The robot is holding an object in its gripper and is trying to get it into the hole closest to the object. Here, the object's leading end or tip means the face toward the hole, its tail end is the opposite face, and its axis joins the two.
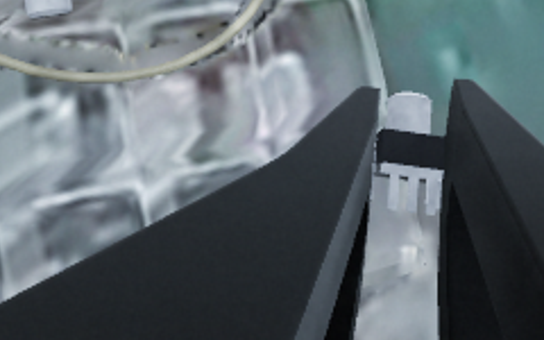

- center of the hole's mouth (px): [349, 199]
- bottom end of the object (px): [396, 162]
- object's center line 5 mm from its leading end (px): [406, 156]
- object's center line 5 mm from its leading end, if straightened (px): [406, 155]
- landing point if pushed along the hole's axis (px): [380, 174]

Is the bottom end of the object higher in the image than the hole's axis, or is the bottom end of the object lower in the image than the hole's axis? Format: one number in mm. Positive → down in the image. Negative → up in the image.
-3.9

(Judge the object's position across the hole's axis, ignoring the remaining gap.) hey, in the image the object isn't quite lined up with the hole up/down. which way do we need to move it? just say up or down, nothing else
down

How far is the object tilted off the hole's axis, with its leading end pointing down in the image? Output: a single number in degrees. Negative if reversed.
-1
